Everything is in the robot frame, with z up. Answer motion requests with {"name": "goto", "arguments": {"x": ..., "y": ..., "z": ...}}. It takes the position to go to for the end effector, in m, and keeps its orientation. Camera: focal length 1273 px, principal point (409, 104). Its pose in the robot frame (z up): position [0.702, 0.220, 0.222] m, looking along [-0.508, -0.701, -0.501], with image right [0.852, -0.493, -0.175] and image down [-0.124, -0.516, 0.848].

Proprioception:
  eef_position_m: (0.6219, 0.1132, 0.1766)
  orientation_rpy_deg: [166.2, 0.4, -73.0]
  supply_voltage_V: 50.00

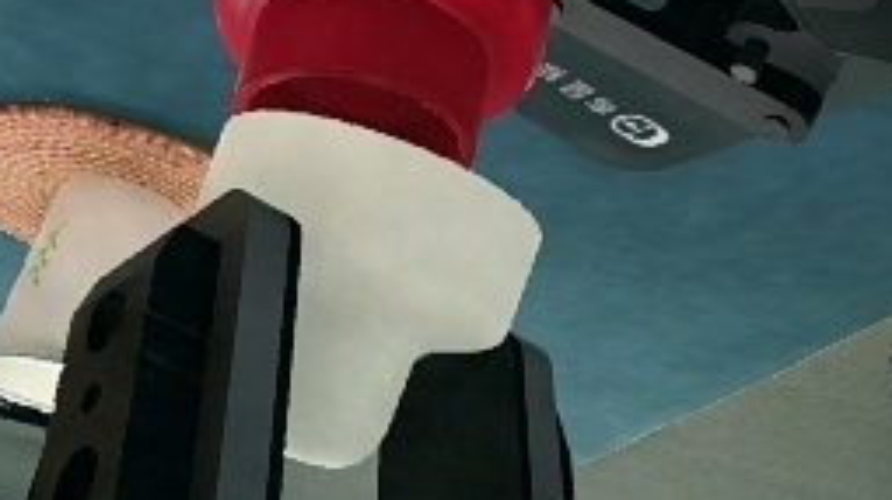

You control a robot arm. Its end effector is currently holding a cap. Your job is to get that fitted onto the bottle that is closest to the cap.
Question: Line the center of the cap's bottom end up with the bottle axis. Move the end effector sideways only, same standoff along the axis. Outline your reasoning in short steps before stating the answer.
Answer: Now at (0.6219, 0.1132, 0.1766)
Move by (-0.0048, 0.0014, 0.0000)
x: 0.6219 - 0.0048 = 0.6171
y: 0.1132 + 0.0014 = 0.1146
z: 0.1766 + 0.0000 = 0.1766
So: {"name": "goto", "arguments": {"x": 0.6171, "y": 0.1146, "z": 0.1766}}
